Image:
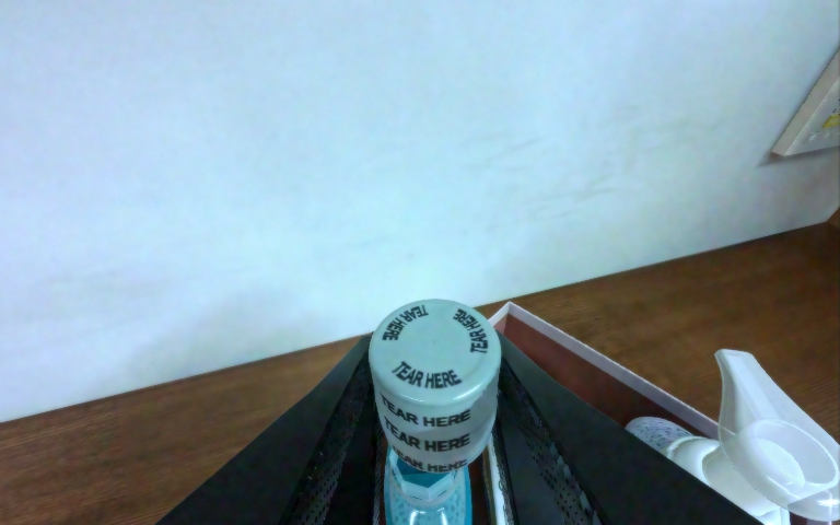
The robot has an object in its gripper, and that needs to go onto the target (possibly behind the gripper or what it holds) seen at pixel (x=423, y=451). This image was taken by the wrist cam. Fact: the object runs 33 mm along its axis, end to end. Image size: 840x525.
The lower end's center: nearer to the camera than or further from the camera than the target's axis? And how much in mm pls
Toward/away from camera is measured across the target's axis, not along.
Nearer, 3.9 mm
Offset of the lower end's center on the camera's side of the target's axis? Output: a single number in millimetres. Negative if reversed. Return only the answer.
3.9
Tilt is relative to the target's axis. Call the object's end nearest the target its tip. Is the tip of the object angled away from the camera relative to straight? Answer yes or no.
no
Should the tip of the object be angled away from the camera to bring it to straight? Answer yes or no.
yes
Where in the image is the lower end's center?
(437, 414)
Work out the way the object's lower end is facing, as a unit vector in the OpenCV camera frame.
[0.06, 0.81, 0.59]
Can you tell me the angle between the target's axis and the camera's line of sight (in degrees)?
19°
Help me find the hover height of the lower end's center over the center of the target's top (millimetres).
39.1 mm
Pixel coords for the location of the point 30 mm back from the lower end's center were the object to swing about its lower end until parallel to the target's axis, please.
(435, 355)
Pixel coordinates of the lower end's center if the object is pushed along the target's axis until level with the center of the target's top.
(438, 462)
